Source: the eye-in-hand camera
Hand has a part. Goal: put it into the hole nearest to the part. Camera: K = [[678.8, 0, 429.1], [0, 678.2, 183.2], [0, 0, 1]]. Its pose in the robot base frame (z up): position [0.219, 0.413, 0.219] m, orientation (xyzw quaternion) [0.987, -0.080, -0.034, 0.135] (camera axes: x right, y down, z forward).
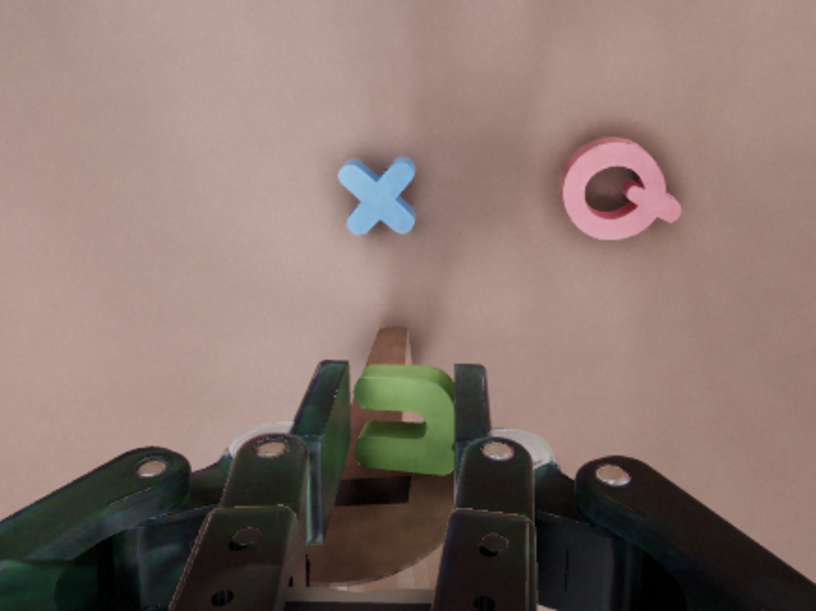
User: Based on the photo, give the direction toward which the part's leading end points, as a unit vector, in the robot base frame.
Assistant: [-0.12, -0.98, 0.16]

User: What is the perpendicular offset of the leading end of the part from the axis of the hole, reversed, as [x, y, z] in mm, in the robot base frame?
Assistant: [-13.3, 0.9, 1.2]

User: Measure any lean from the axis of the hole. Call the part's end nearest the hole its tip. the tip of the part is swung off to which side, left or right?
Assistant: left

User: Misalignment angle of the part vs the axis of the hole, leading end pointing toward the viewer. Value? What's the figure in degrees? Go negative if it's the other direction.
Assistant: 8

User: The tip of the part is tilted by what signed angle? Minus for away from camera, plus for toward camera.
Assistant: +8°

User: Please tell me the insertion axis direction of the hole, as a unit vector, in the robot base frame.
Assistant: [-0.07, -1.00, 0.00]

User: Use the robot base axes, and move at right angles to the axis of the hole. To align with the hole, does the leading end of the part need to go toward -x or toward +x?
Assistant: -x

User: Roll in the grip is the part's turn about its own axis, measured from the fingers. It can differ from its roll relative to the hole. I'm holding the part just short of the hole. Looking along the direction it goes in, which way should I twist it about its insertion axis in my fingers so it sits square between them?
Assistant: Counterclockwise

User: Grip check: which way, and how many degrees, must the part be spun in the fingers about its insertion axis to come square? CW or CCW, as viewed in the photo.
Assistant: CCW 7°
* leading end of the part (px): (410, 464)
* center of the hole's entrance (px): (357, 491)
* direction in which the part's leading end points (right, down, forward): [0.04, 0.99, 0.12]
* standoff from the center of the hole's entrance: 5.7 mm
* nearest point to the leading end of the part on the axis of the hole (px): (354, 471)
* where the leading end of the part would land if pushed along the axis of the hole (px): (413, 485)
